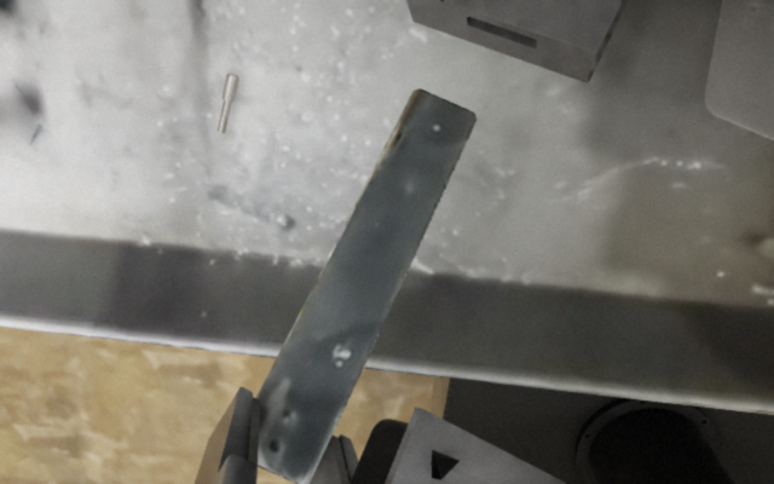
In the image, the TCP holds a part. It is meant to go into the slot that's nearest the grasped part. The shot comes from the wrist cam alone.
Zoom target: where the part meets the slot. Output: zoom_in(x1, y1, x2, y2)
zoom_in(200, 0, 650, 450)
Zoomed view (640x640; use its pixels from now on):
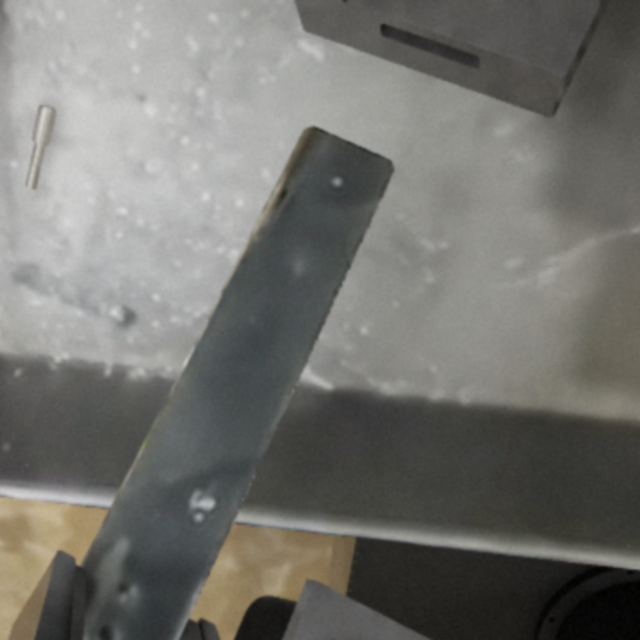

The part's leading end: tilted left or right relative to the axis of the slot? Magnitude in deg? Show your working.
Leading end at (351, 143)
50 mm back along its center line: (258, 339)
If it were straight, that would be at (255, 338)
The difference has a component of 2.8 px right
At about 4.41 px/mm, that's 2.8 / 4.41 = 0.6 mm
Its back end leans asin(0.6 / 50) = 1° that way, so its leading end points left
So: Left, 1°

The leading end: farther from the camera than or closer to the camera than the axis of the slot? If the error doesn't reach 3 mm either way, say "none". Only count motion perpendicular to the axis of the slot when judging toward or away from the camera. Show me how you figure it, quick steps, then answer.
Leading end at (351, 143), slot at (429, 45)
Gap along the axis ≈ 28.7 mm
Pushed straight in, it lands at (405, 34)
Its miss has a component of 0.6 px farther from the camera
Scale that way ≈ 2.01 px/mm
Offset = 0.6 / 2.01 = 0.3 mm
So: none

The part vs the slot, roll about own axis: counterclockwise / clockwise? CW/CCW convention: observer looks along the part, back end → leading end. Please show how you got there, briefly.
Across its leading end, its midline runs from (307, 125) to (395, 162)
Matched to the slot, that would run from (308, 127) to (395, 160)
So it's rolled about 7° clockwise
So: Clockwise
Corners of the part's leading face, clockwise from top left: (306, 121), (396, 158), (395, 166), (308, 129)
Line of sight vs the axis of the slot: 64°
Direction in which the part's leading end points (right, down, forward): [0.43, -0.90, 0.07]
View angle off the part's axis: 71°
